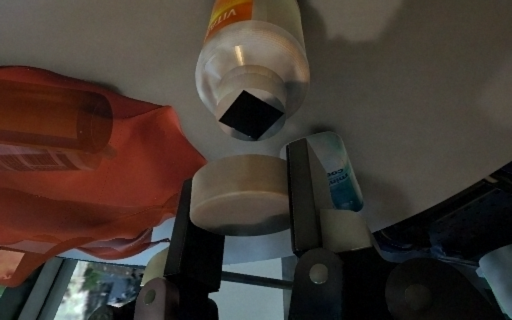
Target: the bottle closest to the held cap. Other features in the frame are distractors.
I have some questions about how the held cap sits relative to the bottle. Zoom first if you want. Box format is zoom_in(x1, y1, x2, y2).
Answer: zoom_in(160, 40, 360, 240)
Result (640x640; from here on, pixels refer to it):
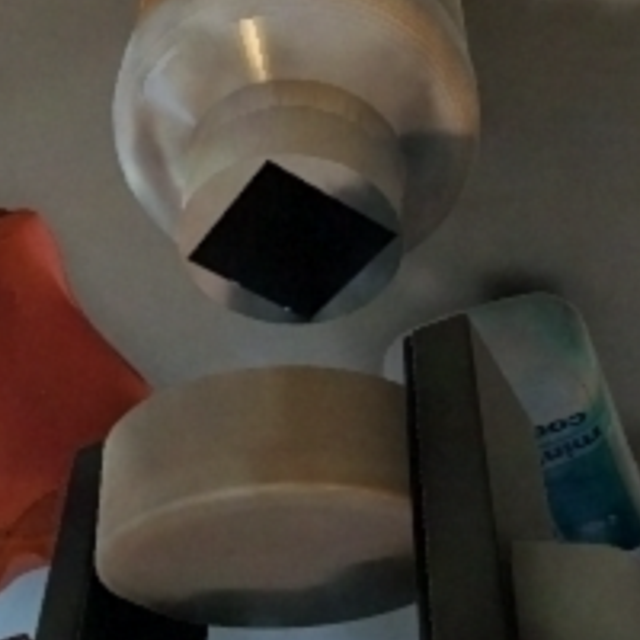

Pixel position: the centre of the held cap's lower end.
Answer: [282, 462]

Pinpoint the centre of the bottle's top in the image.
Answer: [290, 247]

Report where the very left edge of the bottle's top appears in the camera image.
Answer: [176, 240]

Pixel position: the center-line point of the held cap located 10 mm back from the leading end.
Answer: [285, 546]

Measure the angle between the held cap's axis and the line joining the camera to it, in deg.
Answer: 62°

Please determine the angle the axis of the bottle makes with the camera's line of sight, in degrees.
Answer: 42°

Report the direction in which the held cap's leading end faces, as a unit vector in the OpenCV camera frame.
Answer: [-0.05, -0.84, 0.54]

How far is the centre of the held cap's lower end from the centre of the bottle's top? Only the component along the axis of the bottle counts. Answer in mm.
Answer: 36 mm

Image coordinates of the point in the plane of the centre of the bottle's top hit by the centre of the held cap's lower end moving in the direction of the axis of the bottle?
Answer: [293, 247]

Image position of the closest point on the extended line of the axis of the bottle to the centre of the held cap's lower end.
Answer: [277, 462]

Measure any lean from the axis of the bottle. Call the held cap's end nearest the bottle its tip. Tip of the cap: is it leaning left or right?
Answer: Left.

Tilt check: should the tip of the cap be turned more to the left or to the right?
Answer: right

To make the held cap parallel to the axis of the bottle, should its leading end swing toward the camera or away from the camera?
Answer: away

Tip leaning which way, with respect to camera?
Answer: Toward the camera.
